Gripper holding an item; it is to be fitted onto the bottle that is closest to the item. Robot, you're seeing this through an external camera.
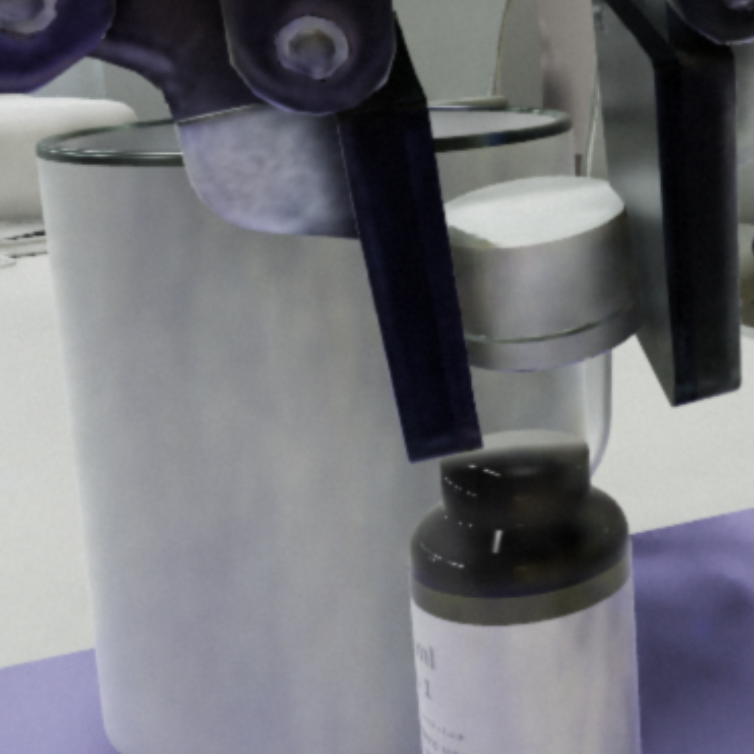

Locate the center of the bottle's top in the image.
[515, 453]

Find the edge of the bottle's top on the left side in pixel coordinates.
[439, 460]

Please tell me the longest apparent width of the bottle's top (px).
150 px

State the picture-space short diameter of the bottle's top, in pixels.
49 px

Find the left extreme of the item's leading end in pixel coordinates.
[443, 342]

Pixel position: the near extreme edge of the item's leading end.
[552, 370]

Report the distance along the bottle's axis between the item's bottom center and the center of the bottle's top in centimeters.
1.45 cm

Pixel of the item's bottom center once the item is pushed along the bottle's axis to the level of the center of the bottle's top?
[553, 456]

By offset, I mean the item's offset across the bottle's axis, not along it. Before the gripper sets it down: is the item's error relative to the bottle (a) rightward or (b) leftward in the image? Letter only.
a

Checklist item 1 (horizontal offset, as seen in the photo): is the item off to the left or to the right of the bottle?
Right

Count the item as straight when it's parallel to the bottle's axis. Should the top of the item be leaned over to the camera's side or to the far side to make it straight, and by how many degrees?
To the far side, 10 degrees.

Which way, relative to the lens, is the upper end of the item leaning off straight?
Toward the lens

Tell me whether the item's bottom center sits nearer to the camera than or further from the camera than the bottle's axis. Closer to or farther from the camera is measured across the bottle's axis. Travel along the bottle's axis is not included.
Nearer

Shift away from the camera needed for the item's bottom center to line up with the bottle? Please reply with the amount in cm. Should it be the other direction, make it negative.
+0.22

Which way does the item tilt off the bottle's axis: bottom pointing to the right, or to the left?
Right

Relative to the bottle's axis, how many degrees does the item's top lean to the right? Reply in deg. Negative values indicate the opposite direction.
-6
